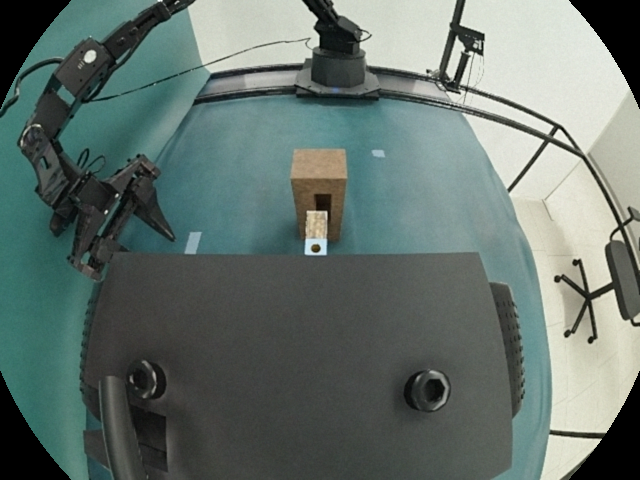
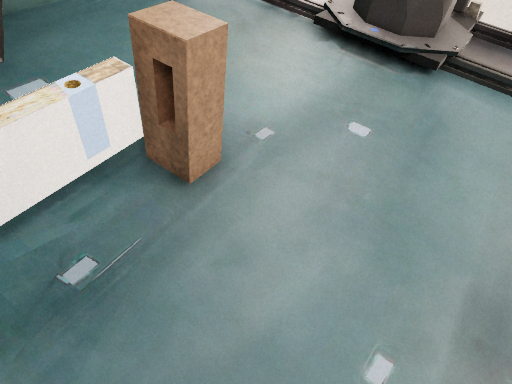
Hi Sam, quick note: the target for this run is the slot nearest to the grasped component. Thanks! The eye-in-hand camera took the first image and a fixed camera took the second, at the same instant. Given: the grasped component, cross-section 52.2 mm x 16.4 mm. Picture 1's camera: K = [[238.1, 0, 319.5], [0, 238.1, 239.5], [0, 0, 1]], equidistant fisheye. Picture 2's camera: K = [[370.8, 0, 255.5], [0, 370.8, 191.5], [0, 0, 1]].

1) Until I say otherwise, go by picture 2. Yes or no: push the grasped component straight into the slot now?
No. Shift the grasped component 9.8 mm toward the bottom of the picture and 1.4 mm away from the viewer. Then guide it straight in.
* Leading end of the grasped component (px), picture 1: [317, 226]
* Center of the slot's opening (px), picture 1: [322, 210]
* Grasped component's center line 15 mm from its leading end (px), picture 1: [316, 240]
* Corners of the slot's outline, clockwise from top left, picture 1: [313, 193], [332, 193], [330, 223], [315, 223]
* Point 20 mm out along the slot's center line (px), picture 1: [322, 226]
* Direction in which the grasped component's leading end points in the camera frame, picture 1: [0.02, -0.90, 0.44]
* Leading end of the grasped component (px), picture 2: [129, 99]
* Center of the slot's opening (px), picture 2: [165, 98]
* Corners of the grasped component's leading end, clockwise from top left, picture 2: [113, 56], [132, 66], [143, 136], [127, 126]
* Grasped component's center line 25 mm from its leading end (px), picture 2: [97, 116]
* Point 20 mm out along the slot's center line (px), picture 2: [142, 110]
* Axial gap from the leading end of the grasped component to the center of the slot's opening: 25.2 mm
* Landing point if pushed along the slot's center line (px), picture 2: [158, 84]
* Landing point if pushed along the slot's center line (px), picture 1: [317, 205]
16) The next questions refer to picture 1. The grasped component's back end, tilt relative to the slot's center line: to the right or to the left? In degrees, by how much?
0°
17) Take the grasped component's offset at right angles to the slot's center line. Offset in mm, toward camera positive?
8.4 mm
